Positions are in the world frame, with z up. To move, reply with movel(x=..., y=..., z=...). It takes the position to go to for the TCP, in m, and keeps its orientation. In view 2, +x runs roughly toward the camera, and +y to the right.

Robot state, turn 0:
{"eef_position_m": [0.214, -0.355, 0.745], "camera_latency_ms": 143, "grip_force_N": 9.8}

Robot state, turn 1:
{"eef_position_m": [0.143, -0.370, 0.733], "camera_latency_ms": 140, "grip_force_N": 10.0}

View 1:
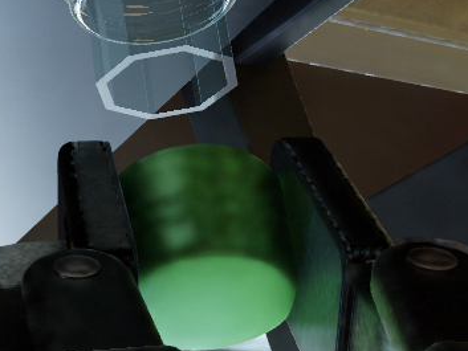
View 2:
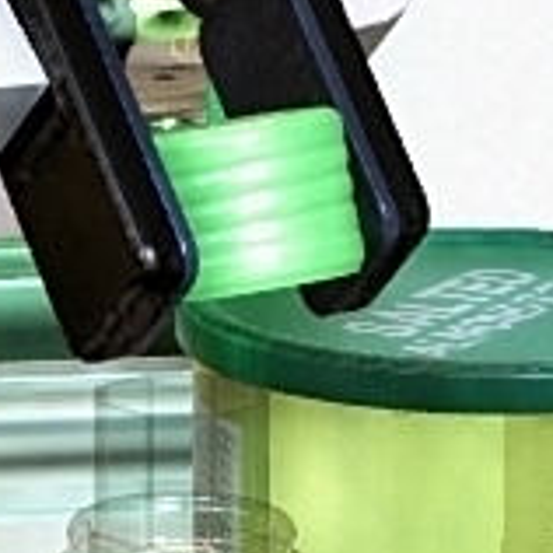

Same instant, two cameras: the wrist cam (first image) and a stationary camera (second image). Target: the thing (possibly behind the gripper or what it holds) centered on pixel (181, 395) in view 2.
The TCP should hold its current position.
movel(x=0.143, y=-0.370, z=0.733)
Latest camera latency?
140 ms
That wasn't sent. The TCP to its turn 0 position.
movel(x=0.214, y=-0.355, z=0.745)
